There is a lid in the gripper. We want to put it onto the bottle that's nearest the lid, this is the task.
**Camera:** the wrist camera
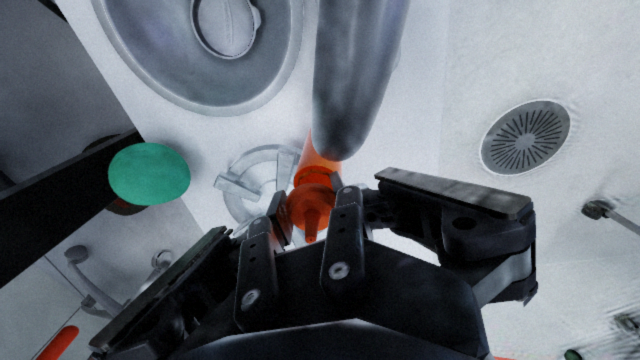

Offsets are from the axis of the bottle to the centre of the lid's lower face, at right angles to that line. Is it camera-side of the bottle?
No.
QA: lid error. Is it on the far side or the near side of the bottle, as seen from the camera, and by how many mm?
Far side, 3.1 mm
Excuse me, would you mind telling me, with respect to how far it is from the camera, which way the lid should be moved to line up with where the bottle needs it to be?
Nearer the camera
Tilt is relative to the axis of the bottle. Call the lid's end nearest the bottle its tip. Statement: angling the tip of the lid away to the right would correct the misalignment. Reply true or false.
true
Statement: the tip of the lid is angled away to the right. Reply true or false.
false
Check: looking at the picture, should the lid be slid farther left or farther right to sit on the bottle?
Farther right
